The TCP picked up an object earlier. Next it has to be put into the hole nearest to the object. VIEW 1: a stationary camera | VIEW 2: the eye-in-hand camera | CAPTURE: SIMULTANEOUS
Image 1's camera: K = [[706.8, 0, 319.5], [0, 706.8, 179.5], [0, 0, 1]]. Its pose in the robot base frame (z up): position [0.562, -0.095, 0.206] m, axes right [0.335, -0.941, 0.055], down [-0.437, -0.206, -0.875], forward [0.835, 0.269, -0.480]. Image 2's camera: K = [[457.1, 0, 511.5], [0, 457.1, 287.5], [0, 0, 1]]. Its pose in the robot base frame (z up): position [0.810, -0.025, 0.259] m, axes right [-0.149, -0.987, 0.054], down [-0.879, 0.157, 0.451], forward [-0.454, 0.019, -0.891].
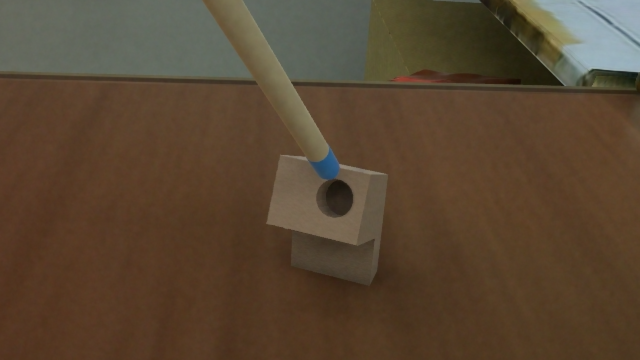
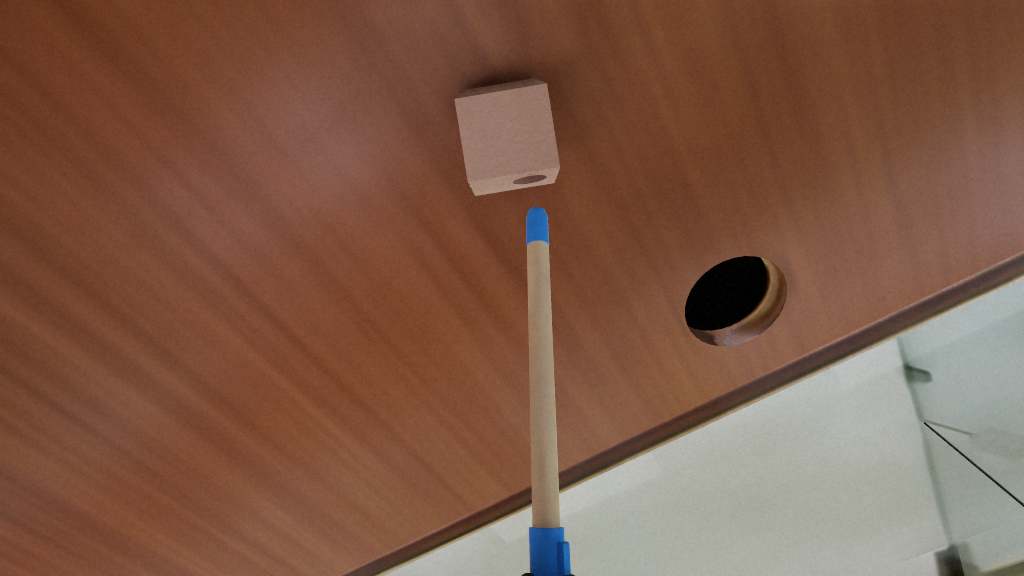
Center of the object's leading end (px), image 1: (330, 171)
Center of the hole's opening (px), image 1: (334, 198)
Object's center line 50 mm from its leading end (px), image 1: (278, 88)
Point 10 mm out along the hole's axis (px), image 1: (326, 199)
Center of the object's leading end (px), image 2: (536, 211)
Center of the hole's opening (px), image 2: (529, 179)
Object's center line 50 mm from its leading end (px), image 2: (540, 342)
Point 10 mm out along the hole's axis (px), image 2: (533, 205)
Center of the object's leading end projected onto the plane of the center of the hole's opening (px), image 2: (530, 174)
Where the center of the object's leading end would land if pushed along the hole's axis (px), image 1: (340, 171)

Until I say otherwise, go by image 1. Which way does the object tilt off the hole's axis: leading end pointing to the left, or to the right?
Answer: Right

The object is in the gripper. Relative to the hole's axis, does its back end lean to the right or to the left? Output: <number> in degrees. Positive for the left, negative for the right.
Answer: 2

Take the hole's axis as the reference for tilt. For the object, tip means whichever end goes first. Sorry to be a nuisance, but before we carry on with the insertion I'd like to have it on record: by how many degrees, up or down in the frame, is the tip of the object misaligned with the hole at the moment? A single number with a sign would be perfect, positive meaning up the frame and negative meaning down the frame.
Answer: -26°

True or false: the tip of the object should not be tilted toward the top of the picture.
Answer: False

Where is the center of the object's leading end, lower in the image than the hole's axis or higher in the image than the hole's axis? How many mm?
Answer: Higher, 9 mm

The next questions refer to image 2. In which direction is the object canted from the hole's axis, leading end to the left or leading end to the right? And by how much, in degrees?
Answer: Right, 6°
